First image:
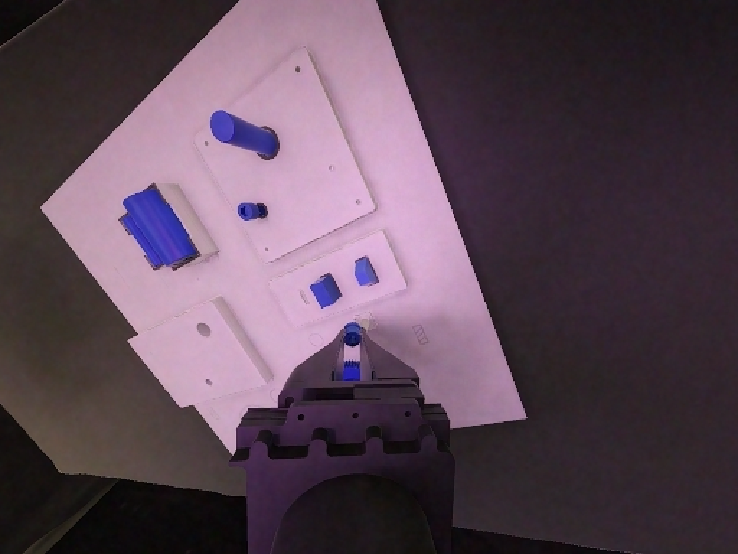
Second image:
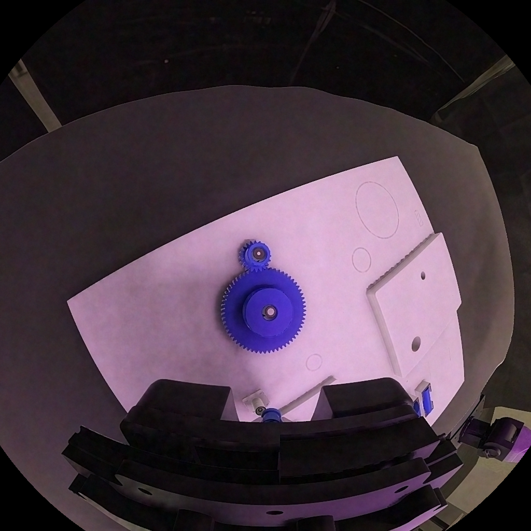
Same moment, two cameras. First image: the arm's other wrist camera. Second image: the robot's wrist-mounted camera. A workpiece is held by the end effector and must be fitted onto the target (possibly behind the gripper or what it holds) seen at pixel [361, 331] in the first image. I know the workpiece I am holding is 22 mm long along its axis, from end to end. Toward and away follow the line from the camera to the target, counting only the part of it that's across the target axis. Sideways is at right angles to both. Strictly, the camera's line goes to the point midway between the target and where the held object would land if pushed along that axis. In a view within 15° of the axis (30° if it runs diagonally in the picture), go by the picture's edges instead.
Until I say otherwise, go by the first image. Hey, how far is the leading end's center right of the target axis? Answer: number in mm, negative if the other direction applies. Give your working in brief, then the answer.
Leading end at (352,329), target at (361,331)
Gap along the axis ≈ 3.0 mm
Pushed straight on, it lands at (353,327)
Its miss has a component of 8.9 px left
Scale that way ≈ 1.17 px/mm
Offset = 8.9 / 1.17 = 7.6 mm
=> -7.6

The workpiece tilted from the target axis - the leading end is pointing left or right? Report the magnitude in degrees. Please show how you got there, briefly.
Leading end at (352,329)
20 mm back along its center line: (352,343)
If it were straight, that would be at (345,343)
The difference has a component of 6.5 px right
At about 1.32 px/mm, that's 6.5 / 1.32 = 4.9 mm
Its back end leans asin(4.9 / 20) = 14° that way, so its leading end points left
=> 14° left

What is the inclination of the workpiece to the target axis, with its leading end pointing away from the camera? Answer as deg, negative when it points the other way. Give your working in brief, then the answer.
Leading end at (352,329)
20 mm back along its center line: (352,343)
If it were straight, that would be at (345,343)
The difference has a component of 2.2 px closer to the camera
At about 1.07 px/mm, that's 2.2 / 1.07 = 2.1 mm
Its back end leans asin(2.1 / 20) = 6° that way, so its leading end points farther from the camera
=> 6

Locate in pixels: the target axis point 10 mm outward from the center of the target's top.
(358,338)

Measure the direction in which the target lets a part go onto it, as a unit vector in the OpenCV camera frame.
[0.20, -0.32, 0.93]

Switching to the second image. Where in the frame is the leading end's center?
(271,415)

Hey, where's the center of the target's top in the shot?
(261,411)

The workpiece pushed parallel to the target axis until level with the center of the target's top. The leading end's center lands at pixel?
(270,413)

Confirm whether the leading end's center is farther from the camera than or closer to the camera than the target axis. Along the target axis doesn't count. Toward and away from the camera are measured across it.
farther

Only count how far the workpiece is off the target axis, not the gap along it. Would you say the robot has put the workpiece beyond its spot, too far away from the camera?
Yes
